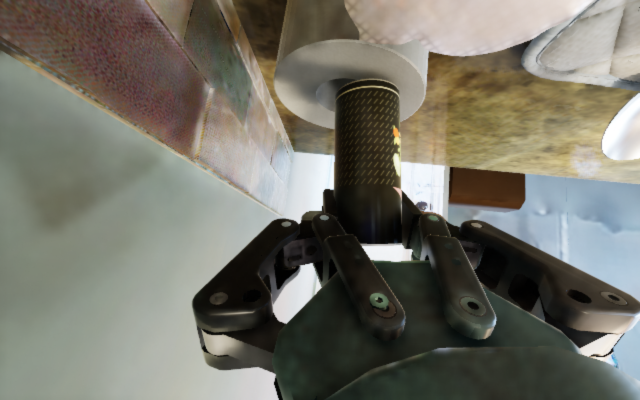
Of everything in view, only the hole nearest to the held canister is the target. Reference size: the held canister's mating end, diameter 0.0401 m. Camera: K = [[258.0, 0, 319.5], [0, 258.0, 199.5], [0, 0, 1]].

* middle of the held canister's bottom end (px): (366, 96)
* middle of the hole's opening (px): (346, 98)
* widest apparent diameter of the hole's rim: 63 px
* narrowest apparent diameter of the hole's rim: 36 px
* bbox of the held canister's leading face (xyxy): [334, 77, 399, 110]
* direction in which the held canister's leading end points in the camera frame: [0.01, -0.99, 0.11]
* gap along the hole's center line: 0.0029 m
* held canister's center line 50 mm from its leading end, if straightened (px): (358, 172)
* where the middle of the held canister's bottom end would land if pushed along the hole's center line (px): (366, 91)
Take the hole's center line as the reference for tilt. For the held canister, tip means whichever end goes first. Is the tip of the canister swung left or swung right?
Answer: It's swung left.
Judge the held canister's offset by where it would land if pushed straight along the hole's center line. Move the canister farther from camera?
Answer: Yes
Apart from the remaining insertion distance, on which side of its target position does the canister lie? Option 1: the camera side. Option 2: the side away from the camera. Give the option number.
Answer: 1
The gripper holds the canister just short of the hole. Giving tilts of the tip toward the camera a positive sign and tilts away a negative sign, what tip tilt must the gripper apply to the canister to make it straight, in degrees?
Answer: -4°
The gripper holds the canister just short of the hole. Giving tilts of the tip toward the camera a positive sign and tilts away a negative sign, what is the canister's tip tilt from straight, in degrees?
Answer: +4°
